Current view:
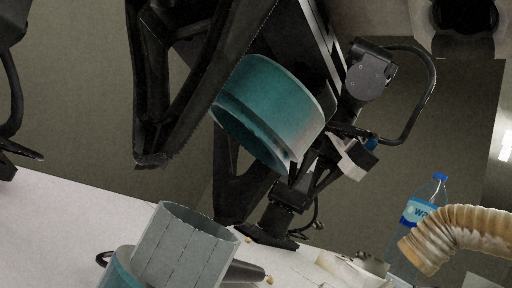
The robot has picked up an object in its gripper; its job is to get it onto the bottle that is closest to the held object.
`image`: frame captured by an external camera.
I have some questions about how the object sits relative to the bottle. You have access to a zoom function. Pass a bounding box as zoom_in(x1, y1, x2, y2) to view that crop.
zoom_in(120, 10, 370, 260)
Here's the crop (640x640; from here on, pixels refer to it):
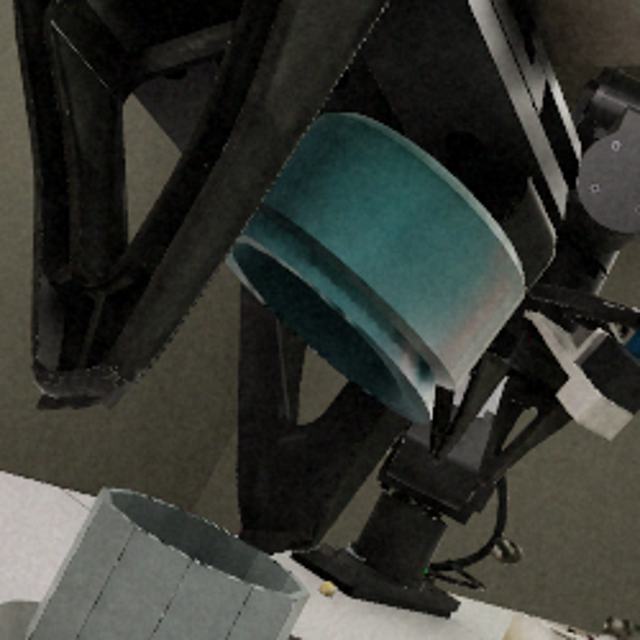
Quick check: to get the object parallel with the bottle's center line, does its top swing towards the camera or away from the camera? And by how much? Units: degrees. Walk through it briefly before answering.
If it were straight, the object would be seen about 95° from end-on
It's seen about 101° from end-on
Its top leans 101 - 95 = 6° away from the camera, so its leading end points towards the camera
=> towards, 6°
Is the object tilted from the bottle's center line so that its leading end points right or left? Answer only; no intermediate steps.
left
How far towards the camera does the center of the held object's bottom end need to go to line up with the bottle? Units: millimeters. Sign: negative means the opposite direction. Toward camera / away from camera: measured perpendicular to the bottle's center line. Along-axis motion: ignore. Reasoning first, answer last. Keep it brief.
Leading end at x=314, y=324, bottle at x=206, y=540
Gap along the axis ≈ 32.9 mm
Pushed straight on, it lands at x=206, y=532
Its miss has a component of 7.3 px away from the camera
Scale that way ≈ 1.28 px/mm
Offset = 7.3 / 1.28 = 5.7 mm
=> 5.7
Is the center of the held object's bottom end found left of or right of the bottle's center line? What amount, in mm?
left, 0.6 mm
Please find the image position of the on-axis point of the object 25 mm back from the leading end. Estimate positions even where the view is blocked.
x=427, y=204
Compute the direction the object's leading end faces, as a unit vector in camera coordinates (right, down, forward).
[-0.66, 0.72, -0.20]
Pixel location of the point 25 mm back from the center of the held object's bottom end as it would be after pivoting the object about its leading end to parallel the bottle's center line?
x=393, y=173
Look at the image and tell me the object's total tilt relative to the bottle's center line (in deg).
16°
